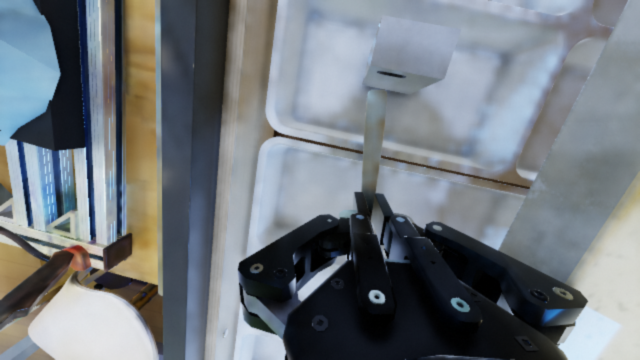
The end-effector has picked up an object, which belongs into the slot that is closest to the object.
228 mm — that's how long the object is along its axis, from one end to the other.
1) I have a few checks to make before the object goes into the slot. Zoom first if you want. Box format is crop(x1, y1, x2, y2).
crop(310, 30, 430, 150)
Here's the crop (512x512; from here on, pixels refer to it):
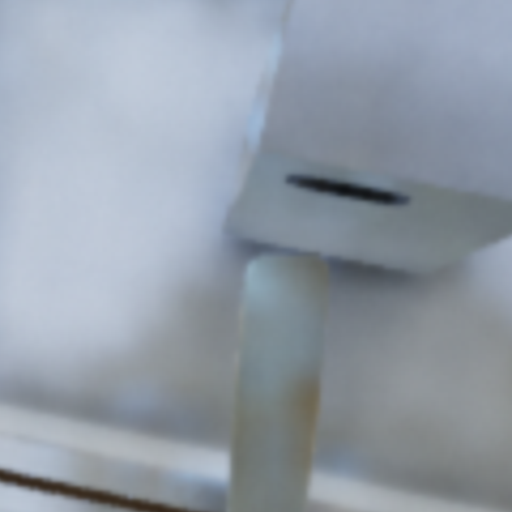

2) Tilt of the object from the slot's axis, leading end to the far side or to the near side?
far side

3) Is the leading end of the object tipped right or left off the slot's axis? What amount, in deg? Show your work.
Leading end at (289,256)
30 mm back along its center line: (272,434)
If it were straight, that would be at (243,431)
The difference has a component of 29.0 px right
At about 5.69 px/mm, that's 29.0 / 5.69 = 5.1 mm
Its rear end leans asin(5.1 / 30) = 10° that way, so its leading end points left
Answer: left, 10°

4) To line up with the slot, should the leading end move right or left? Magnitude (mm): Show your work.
Leading end at (289,256), slot at (347,190)
Gap along the axis ≈ 12.8 mm
Pushed straight in, it lands at (310,175)
Its miss has a component of 40.3 px left
Scale that way ≈ 6.0 px/mm
Offset = 40.3 / 6.0 = 6.7 mm
Answer: right, 6.7 mm

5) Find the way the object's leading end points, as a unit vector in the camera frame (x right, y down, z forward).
[0.06, -0.99, -0.14]

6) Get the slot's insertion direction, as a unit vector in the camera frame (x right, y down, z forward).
[0.20, -0.94, -0.28]

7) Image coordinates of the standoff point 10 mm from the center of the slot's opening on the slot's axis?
(330,252)

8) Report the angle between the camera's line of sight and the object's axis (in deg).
75°
